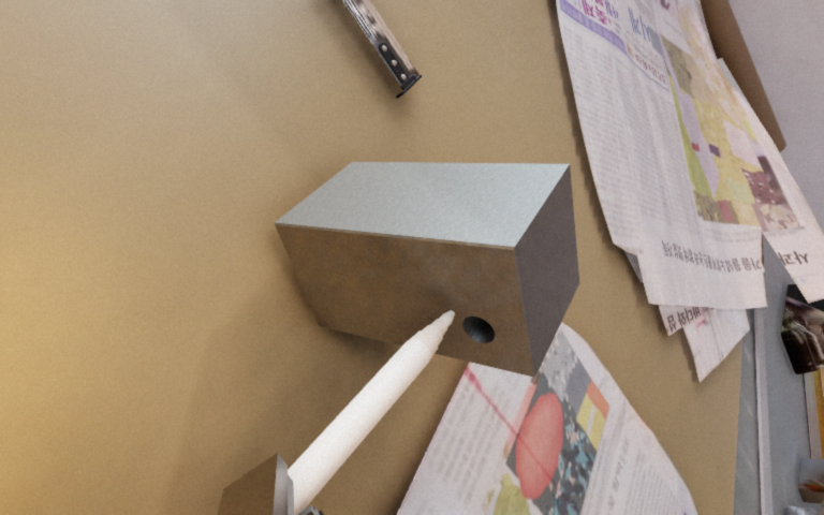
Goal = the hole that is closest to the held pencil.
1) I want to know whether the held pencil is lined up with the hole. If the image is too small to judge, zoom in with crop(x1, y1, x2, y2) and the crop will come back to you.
crop(360, 250, 540, 430)
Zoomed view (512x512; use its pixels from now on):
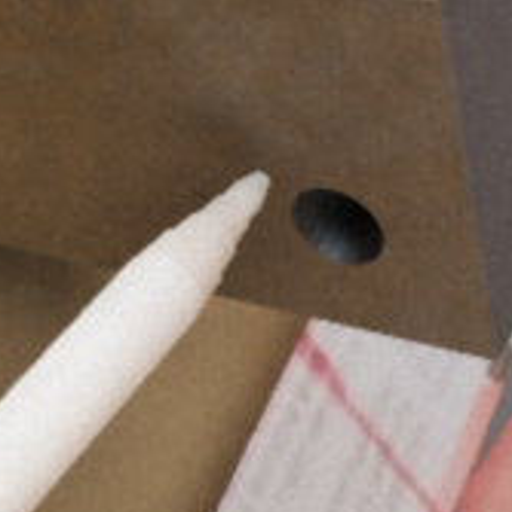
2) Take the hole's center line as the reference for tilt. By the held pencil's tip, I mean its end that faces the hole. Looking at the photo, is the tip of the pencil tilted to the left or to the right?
To the right.
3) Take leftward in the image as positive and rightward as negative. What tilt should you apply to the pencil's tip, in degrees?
5°
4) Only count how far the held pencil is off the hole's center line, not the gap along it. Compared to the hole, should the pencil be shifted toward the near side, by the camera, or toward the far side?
Toward the far side, 2.8 mm.
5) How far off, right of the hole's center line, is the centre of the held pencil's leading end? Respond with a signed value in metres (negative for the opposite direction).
-0.0088
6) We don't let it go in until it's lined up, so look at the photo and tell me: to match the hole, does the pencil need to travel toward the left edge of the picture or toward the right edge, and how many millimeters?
Toward the right edge, 8.8 mm
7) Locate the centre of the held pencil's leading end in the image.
[263, 176]
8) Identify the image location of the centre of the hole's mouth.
[337, 226]
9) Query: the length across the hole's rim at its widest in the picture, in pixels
102 px
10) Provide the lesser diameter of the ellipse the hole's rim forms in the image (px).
63 px
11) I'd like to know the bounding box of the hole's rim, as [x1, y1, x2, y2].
[291, 188, 384, 264]
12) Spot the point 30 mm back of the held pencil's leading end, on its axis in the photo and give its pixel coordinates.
[84, 378]
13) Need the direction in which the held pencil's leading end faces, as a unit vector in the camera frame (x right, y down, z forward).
[0.57, -0.52, 0.63]
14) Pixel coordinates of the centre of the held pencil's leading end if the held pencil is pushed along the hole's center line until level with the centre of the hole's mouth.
[273, 163]
